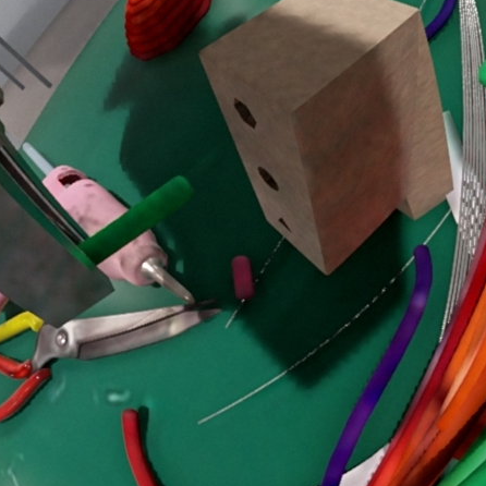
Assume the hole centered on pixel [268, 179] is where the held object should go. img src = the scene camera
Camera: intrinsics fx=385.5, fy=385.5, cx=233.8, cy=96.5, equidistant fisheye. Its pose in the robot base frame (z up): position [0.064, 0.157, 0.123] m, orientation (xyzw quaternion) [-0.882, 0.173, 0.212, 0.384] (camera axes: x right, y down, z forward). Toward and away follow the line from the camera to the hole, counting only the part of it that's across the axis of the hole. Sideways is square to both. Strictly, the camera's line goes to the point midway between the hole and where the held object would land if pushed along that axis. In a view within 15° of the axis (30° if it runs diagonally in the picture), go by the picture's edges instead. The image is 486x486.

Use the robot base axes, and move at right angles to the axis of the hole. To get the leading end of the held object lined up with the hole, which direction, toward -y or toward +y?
-y

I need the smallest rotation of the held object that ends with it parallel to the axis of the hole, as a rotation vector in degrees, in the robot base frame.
[0, -1, -1]

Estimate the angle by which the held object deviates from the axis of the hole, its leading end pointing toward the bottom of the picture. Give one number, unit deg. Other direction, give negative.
0

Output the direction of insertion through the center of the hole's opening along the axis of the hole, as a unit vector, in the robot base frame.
[0.84, 0.47, -0.25]

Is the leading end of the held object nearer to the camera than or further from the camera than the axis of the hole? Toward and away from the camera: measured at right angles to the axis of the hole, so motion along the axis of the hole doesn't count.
Further

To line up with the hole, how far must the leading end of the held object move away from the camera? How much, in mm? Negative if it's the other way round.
-5

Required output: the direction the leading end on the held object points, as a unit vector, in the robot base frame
[0.83, 0.48, -0.27]

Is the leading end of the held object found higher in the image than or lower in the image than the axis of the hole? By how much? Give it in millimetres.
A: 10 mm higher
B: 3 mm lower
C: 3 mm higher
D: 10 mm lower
A

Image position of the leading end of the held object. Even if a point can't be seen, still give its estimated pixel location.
[189, 183]

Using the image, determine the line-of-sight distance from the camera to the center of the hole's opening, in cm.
8.3 cm

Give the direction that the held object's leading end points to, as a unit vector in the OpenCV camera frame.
[0.78, -0.54, 0.33]

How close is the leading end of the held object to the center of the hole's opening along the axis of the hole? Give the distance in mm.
14 mm

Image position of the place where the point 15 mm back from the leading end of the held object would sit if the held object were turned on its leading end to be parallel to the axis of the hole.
[133, 223]

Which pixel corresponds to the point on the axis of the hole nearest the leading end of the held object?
[218, 218]

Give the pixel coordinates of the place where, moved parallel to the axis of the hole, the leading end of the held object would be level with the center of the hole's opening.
[237, 147]
